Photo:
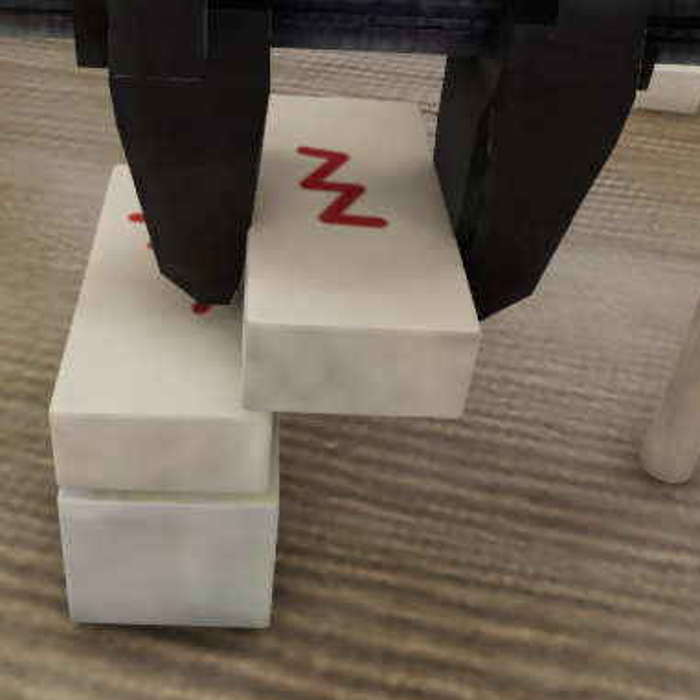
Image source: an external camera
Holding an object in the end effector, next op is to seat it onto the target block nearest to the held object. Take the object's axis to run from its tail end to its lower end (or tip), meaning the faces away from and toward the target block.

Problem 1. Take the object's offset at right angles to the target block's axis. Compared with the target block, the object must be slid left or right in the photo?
Left

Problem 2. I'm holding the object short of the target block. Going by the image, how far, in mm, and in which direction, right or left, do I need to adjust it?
24.4 mm, left
